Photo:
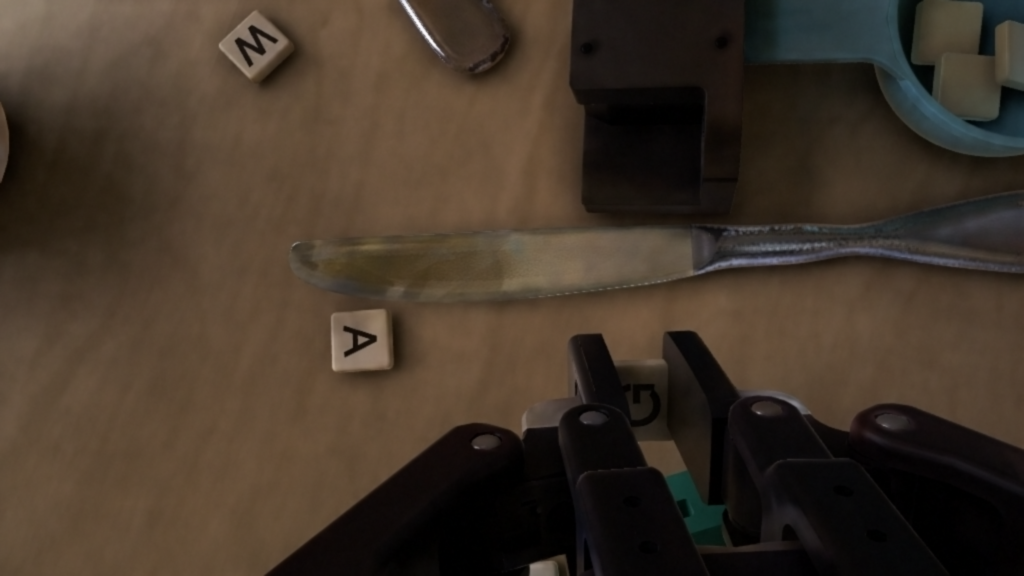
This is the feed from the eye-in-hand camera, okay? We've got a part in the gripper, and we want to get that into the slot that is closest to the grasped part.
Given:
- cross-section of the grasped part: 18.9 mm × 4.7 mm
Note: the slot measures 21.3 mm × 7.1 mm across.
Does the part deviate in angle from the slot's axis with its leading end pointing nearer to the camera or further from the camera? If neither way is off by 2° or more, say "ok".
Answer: nearer
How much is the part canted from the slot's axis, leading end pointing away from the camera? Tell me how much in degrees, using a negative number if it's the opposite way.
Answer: -4
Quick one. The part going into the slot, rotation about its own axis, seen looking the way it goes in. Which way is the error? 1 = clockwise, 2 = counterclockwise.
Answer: 1
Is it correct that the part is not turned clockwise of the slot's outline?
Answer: No
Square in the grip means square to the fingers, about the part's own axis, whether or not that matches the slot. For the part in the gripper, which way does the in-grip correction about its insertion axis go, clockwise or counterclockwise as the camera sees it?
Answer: counterclockwise
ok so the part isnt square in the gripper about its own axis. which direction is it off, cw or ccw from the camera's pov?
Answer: cw
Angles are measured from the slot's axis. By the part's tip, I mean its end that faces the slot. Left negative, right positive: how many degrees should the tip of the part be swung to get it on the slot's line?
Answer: 13°
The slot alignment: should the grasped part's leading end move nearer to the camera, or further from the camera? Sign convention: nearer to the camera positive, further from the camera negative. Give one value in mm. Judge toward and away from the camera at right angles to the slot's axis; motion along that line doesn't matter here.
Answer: 0
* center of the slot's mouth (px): (649, 518)
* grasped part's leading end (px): (635, 439)
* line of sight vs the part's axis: 64°
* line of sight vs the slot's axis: 54°
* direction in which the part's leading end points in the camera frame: [0.06, 0.97, 0.24]
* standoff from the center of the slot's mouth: 22 mm
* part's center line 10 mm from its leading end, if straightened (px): (624, 401)
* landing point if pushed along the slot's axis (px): (657, 517)
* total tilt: 14°
